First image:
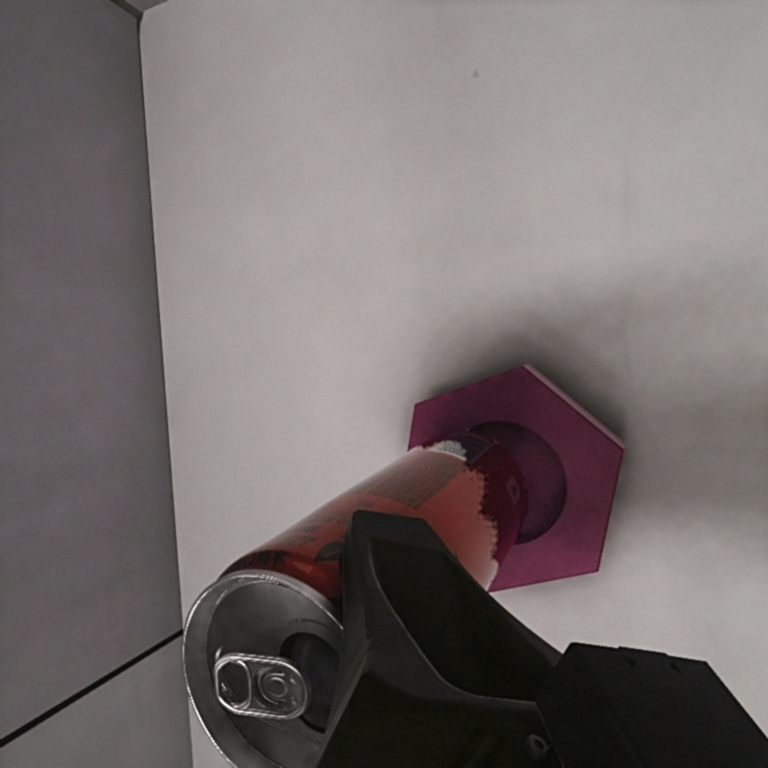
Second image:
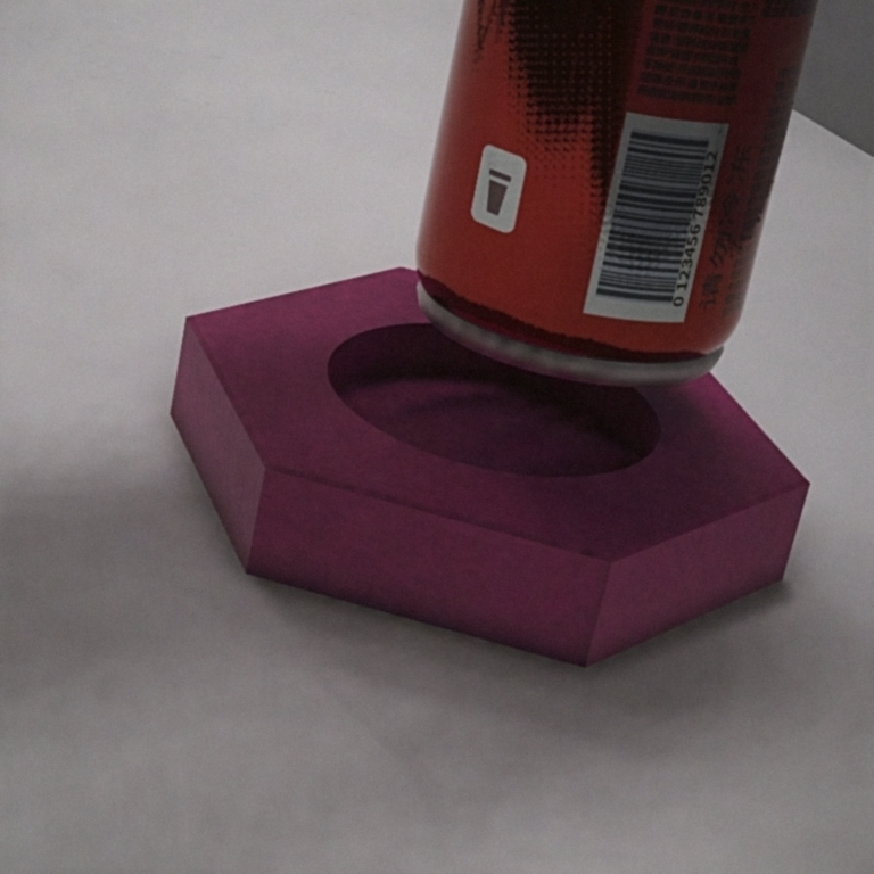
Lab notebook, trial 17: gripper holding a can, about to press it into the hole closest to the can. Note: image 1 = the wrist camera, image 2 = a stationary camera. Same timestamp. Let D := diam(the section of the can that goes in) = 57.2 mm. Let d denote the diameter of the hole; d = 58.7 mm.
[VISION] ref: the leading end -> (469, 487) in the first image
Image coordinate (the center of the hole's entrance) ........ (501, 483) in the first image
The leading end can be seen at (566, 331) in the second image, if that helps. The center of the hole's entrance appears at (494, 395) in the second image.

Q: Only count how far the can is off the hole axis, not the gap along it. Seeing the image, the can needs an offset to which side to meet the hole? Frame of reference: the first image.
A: The right
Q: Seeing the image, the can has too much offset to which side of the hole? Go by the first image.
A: The left
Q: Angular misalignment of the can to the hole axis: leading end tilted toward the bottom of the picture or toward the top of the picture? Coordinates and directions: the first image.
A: up
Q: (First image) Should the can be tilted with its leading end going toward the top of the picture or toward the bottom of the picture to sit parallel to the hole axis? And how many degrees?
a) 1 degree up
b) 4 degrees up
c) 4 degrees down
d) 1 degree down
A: c
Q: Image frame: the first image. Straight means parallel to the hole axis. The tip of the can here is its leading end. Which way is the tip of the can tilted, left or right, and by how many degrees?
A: Right, 2 degrees
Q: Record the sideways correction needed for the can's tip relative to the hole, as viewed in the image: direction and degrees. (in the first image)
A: Left, 2°
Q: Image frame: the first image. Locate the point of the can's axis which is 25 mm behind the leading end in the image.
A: (451, 505)
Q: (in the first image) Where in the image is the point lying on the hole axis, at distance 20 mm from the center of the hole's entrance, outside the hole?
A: (491, 493)
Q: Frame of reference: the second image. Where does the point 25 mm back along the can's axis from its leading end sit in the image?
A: (596, 193)
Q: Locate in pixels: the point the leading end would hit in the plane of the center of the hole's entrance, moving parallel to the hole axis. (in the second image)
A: (552, 392)
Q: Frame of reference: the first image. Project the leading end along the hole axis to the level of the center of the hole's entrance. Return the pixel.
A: (475, 481)
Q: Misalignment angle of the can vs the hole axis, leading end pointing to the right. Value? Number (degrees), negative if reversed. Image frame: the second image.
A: 1
